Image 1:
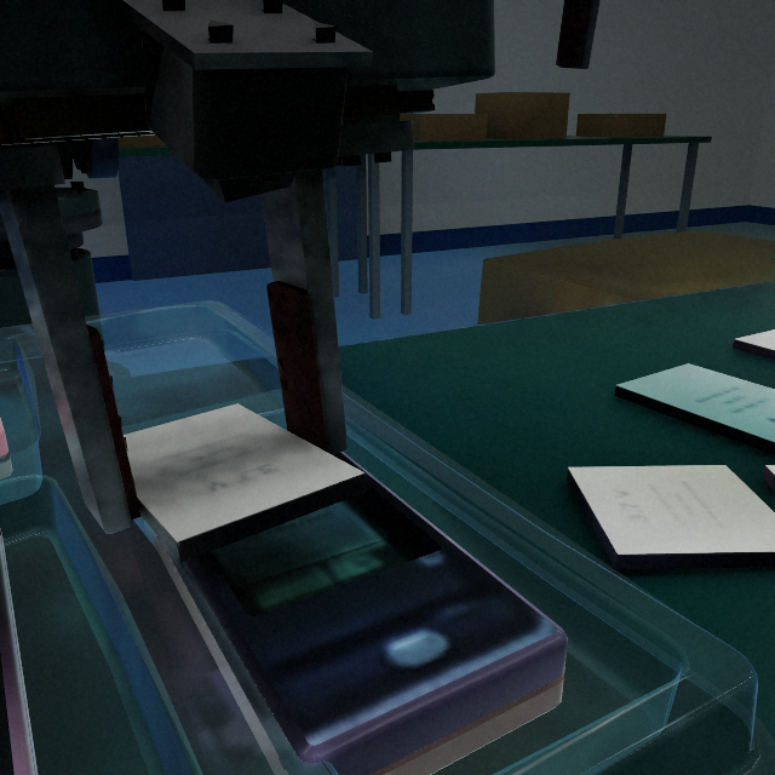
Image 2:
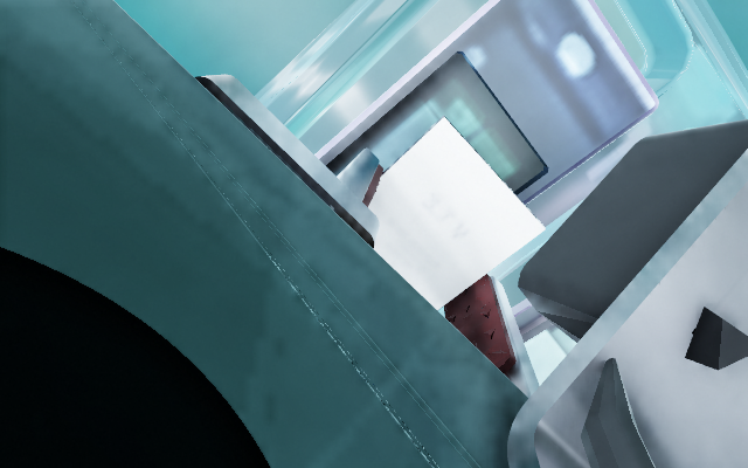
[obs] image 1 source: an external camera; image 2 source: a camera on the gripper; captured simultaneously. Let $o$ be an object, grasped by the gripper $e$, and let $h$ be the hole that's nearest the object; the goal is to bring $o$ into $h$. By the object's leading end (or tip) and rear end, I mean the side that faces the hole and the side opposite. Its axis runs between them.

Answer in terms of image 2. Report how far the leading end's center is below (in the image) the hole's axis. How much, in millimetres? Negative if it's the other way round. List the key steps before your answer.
Leading end at (405, 246), hole at (411, 187)
Gap along the axis ≈ 6.0 mm
Pushed straight in, it lands at (405, 240)
Its miss has a component of 52.9 px toward the bottom of the picture
Scale that way ≈ 3.15 px/mm
Offset = 52.9 / 3.15 = 16.8 mm
Answer: +16.8

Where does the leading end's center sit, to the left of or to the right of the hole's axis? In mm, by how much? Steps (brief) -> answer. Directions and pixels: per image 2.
Leading end at (405, 246), hole at (411, 187)
Gap along the axis ≈ 6.0 mm
Pushed straight in, it lands at (405, 240)
Its miss has a component of 4.7 px to the left
Scale that way ≈ 3.26 px/mm
Offset = 4.7 / 3.26 = 1.4 mm
Answer: left, 1.4 mm

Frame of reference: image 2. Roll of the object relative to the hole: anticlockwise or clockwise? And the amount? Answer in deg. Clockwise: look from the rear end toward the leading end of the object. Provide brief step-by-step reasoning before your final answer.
Across its leading end, its midline runs from (356, 197) to (451, 292)
Matched to the hole, that would run from (360, 193) to (447, 294)
So it's rolled about 4° anticlockwise
Answer: anticlockwise, 4 deg

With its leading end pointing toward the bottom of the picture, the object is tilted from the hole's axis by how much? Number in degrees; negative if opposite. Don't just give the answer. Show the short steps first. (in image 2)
Leading end at (405, 246)
10 mm back along its center line: (403, 260)
If it were straight, that would be at (405, 257)
The difference has a component of 3.0 px toward the bottom of the picture
At about 3.38 px/mm, that's 3.0 / 3.38 = 0.9 mm
Its rear end leans asin(0.9 / 10) = 5° that way, so its leading end points toward the top of the picture
Answer: -5

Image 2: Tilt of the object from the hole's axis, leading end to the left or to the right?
right

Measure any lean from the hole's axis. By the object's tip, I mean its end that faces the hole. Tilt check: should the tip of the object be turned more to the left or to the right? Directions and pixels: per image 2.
left
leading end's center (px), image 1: (217, 474)
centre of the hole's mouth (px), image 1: (284, 505)
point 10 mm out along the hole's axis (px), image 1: (282, 467)
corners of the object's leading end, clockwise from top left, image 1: (92, 460), (240, 418), (367, 491), (181, 563)
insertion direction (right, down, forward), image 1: [0.00, 0.94, 0.35]
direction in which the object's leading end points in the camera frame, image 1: [0.09, 0.95, 0.31]
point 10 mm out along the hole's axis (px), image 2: (411, 193)
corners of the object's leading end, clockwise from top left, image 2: (283, 265), (443, 114), (542, 223), (375, 349)
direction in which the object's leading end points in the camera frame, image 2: [0.12, -0.37, 0.92]
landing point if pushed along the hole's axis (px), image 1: (219, 497)
